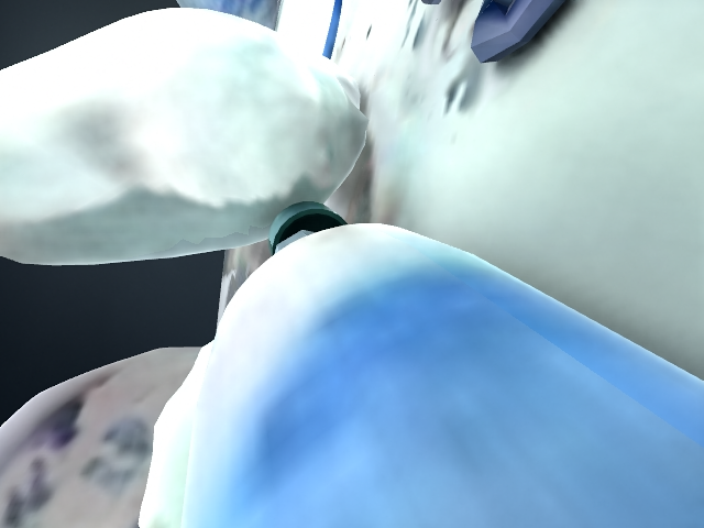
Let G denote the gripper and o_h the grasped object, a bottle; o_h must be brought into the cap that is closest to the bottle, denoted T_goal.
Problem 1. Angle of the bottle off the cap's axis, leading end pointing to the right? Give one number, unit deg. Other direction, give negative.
0.9
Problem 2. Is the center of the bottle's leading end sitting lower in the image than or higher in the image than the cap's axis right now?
Lower
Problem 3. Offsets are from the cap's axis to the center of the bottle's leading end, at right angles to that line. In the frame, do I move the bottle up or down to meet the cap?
up
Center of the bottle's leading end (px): (306, 263)
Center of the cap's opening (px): (315, 249)
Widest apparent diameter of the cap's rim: 74 px
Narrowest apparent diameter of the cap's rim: 67 px
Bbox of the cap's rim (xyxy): [277, 213, 349, 283]
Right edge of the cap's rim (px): (350, 244)
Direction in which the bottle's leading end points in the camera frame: [-0.35, -0.40, 0.85]
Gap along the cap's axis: 3.0 mm
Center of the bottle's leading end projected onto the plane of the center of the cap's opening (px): (305, 260)
